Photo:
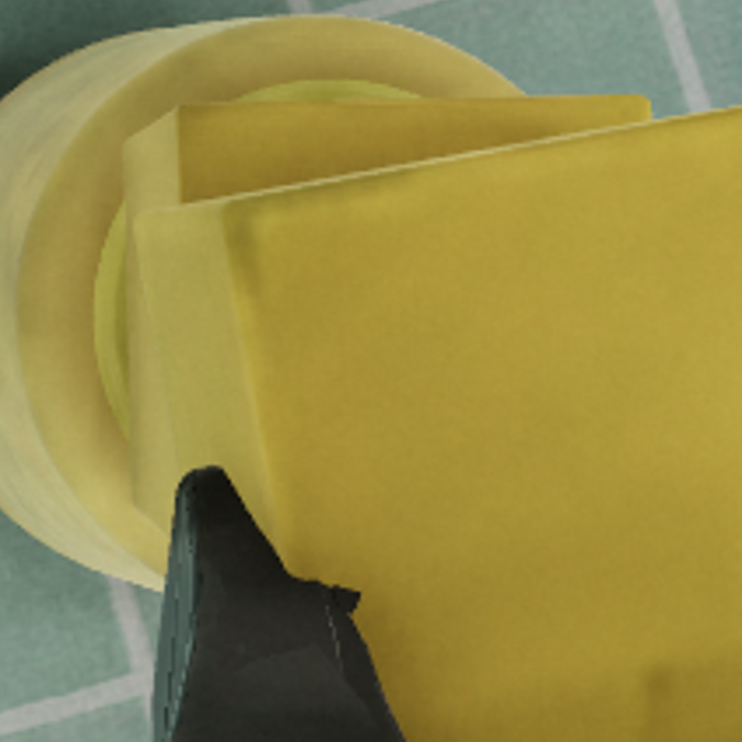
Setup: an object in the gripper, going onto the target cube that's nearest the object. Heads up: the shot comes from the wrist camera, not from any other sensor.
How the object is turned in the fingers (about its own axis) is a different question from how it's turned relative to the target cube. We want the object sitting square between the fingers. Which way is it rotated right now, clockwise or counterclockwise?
Right now it's rotated counterclockwise, by 11.8°.
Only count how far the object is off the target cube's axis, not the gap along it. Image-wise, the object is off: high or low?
Low
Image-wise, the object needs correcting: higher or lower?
Higher
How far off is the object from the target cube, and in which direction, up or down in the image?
5.5 mm down
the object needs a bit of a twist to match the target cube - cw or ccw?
cw
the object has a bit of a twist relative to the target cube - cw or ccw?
ccw
